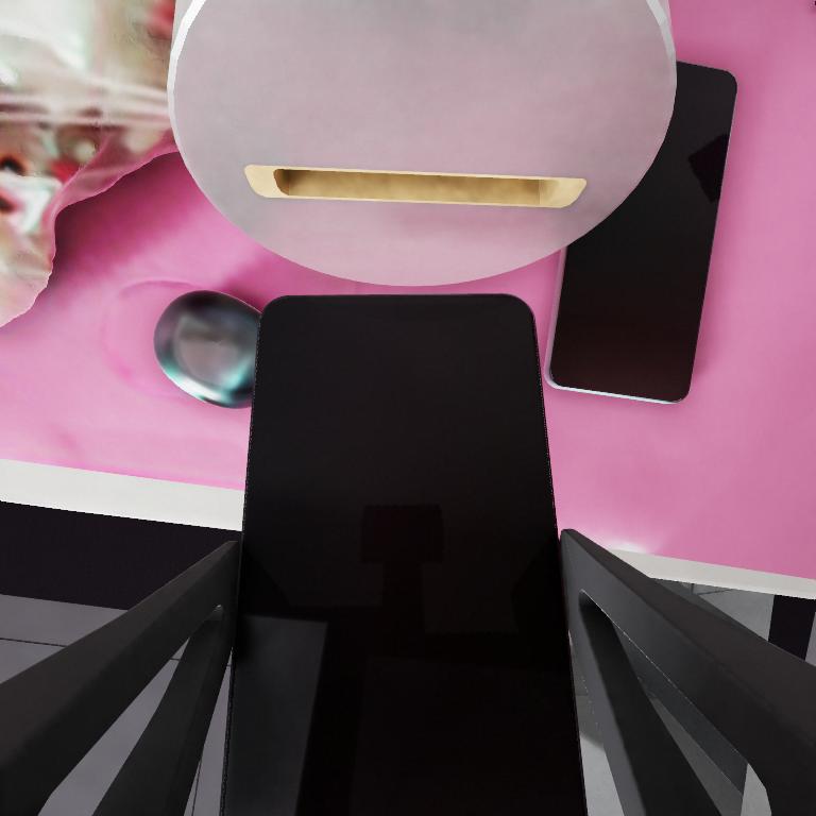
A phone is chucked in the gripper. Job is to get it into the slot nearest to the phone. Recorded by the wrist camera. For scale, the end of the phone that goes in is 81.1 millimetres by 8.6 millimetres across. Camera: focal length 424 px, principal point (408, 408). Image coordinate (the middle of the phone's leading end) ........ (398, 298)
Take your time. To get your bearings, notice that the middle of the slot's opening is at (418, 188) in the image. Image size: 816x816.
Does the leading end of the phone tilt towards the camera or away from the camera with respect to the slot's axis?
away
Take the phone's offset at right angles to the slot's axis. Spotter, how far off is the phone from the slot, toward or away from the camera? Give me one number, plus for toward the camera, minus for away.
-7 mm
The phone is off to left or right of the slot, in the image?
Left
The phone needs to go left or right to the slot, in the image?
Right
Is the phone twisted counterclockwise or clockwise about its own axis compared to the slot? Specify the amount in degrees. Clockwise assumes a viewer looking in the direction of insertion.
2.7 degrees counterclockwise
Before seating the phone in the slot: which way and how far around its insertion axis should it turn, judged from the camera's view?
clockwise 2.7°
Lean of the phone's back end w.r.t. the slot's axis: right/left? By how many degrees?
0.5 degrees right
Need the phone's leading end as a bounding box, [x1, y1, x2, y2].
[273, 290, 521, 305]
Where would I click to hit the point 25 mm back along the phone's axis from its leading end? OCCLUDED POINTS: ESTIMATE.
(399, 376)
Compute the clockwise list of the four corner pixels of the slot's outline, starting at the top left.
(271, 168), (563, 180), (547, 205), (280, 195)
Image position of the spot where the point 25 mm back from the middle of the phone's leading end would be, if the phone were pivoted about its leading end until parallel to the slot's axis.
(398, 378)
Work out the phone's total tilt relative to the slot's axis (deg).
5.1
